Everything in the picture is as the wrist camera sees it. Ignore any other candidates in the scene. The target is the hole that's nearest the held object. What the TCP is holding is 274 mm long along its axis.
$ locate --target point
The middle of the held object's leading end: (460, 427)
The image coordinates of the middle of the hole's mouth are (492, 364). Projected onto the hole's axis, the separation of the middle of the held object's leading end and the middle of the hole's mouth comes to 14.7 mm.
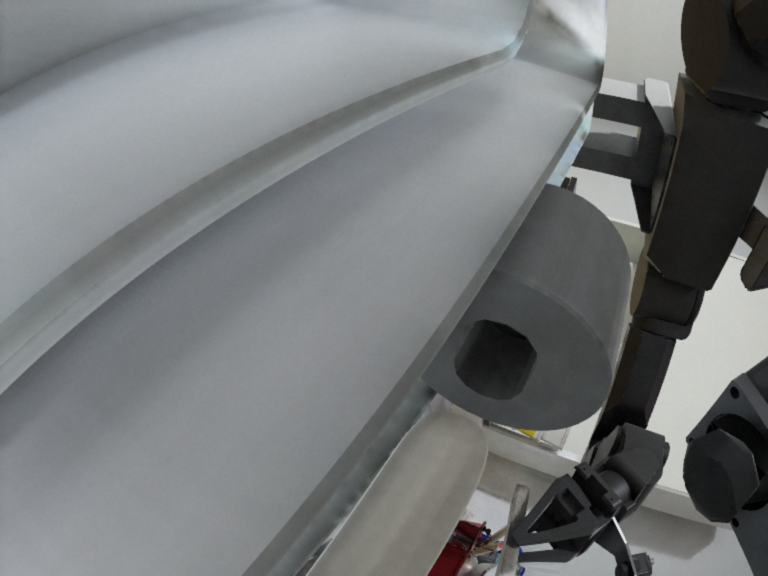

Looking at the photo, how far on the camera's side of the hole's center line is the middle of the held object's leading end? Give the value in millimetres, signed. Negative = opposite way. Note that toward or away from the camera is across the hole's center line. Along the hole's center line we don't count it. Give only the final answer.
-3

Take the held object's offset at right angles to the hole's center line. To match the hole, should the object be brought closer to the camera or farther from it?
Closer

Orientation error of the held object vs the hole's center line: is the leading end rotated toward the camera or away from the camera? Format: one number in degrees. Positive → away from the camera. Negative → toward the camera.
-3

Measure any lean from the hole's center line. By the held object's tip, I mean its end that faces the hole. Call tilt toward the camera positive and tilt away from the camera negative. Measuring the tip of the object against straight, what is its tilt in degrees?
+3°
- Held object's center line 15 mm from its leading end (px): (422, 493)
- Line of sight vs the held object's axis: 68 degrees
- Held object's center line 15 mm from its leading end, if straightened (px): (423, 493)
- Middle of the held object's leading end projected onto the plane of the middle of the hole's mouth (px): (489, 371)
